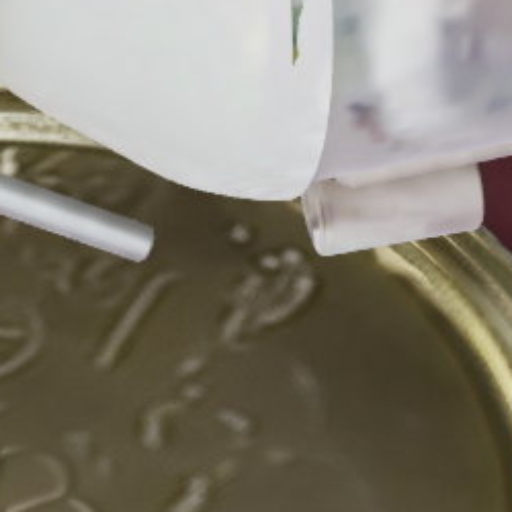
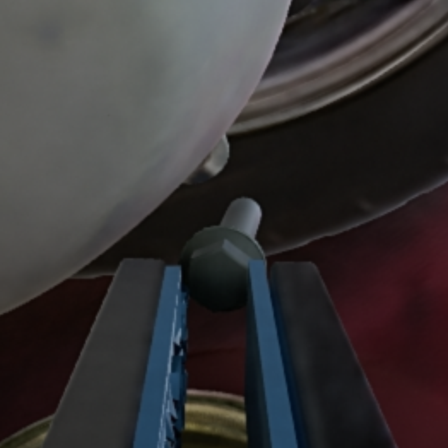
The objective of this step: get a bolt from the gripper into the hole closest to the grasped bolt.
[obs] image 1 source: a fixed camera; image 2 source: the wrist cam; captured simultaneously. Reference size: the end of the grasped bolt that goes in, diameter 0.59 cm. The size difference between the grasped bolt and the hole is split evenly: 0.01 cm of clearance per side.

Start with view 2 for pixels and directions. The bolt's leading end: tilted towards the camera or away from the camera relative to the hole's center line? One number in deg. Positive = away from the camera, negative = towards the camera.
32
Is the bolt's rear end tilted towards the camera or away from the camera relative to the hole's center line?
towards
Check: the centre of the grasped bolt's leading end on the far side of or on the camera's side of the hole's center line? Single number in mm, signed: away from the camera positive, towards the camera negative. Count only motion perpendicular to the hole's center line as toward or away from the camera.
-6.7
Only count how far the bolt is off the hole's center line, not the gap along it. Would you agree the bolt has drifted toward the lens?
Yes
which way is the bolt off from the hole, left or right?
right
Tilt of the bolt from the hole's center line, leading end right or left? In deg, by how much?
10 degrees right
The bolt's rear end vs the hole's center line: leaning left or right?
left
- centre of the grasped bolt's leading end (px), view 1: (145, 244)
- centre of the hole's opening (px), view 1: (312, 209)
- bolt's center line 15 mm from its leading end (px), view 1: (62, 215)
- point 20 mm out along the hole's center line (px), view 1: (189, 233)
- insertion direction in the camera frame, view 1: [0.97, -0.19, 0.15]
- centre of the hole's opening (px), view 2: (194, 156)
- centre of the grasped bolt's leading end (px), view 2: (244, 213)
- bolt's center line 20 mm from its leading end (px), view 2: (233, 242)
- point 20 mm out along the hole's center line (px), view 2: (212, 218)
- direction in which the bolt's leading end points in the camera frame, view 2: [0.11, -0.21, 0.97]
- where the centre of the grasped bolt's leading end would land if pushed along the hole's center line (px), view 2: (213, 123)
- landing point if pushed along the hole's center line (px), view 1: (324, 210)
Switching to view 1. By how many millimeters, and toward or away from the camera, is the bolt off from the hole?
8.9 mm toward the camera.
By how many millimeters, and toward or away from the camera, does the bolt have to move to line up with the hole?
8.9 mm away from the camera.
